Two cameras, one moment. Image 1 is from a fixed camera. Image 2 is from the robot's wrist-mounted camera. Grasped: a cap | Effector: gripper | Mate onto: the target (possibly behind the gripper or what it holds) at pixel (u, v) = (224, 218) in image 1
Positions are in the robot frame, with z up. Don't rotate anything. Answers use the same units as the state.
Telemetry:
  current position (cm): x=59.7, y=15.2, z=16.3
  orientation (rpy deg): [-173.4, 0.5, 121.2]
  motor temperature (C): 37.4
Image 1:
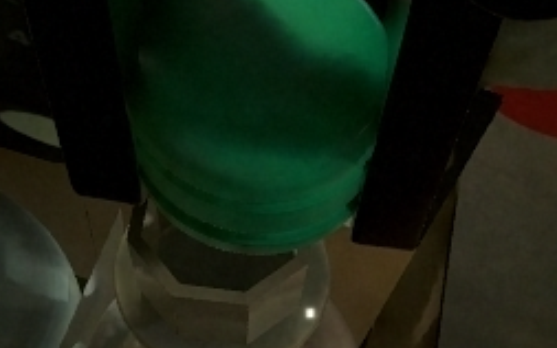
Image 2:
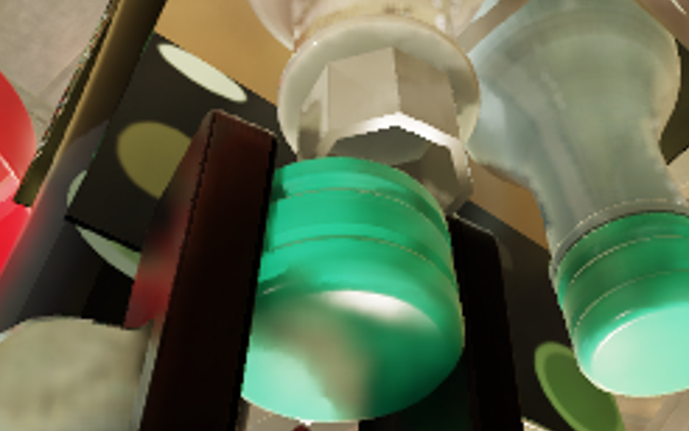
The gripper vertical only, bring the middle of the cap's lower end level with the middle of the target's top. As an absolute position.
x=59.7, y=15.2, z=15.9
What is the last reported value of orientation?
[-173.4, 0.5, 121.2]
